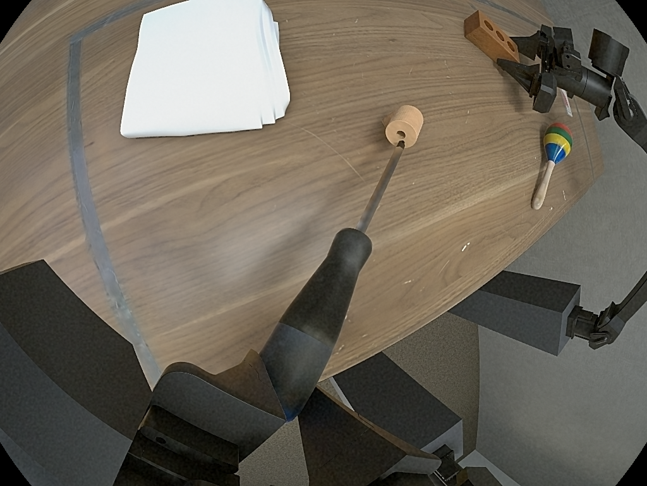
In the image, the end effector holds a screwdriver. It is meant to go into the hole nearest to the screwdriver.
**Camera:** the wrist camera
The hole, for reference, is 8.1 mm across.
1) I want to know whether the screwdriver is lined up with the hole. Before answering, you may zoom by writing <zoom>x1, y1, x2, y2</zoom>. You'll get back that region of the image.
<zoom>370, 90, 470, 190</zoom>
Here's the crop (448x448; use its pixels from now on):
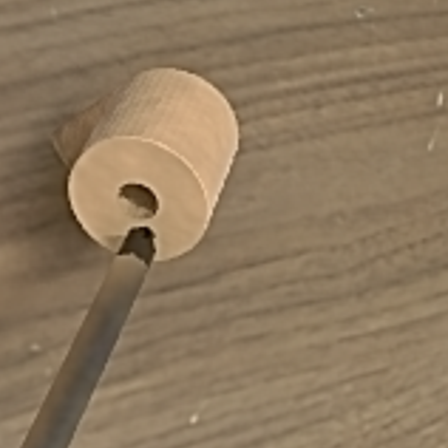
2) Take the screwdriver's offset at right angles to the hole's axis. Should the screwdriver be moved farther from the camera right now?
No
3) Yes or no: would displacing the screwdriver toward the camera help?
Yes
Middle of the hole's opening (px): (137, 201)
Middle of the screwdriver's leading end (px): (147, 230)
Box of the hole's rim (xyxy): [116, 182, 158, 219]
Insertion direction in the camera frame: [0.45, -0.77, 0.46]
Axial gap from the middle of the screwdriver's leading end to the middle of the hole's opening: 0.9 mm
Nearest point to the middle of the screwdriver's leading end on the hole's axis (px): (136, 203)
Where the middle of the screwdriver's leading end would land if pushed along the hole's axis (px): (148, 228)
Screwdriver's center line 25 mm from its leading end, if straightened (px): (113, 302)
